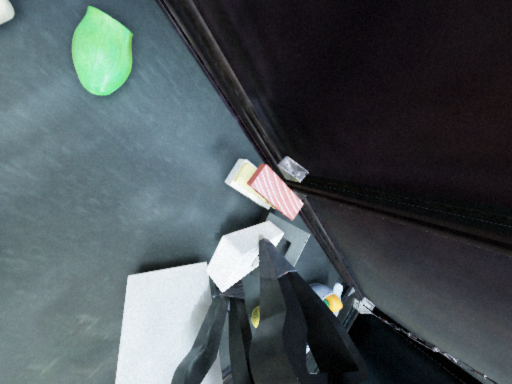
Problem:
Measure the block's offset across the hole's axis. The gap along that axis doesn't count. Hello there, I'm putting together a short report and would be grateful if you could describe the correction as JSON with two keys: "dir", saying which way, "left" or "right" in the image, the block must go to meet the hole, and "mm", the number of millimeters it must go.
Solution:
{"dir": "right", "mm": 3.4}
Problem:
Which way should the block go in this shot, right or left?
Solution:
It should go right.
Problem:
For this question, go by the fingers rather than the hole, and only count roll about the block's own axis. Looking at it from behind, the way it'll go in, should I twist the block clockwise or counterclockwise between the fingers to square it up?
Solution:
clockwise
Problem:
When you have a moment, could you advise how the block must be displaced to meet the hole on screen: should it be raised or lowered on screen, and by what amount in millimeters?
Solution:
Lowered, 14.3 mm
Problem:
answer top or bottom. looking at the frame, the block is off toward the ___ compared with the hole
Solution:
top
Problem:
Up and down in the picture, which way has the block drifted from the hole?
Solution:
Up
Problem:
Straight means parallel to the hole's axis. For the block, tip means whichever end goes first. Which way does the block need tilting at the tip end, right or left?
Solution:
Left
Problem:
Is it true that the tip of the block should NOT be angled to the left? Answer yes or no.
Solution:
no
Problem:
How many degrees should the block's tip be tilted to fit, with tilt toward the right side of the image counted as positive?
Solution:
-15°
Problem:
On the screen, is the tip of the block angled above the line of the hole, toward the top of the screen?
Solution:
Yes
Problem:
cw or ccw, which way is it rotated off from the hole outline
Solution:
cw
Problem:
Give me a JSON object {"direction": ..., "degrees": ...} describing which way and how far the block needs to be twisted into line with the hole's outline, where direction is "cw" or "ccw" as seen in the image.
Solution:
{"direction": "ccw", "degrees": 8}
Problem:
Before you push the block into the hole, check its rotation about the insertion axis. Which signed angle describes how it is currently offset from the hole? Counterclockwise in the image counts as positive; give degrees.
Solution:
-8°
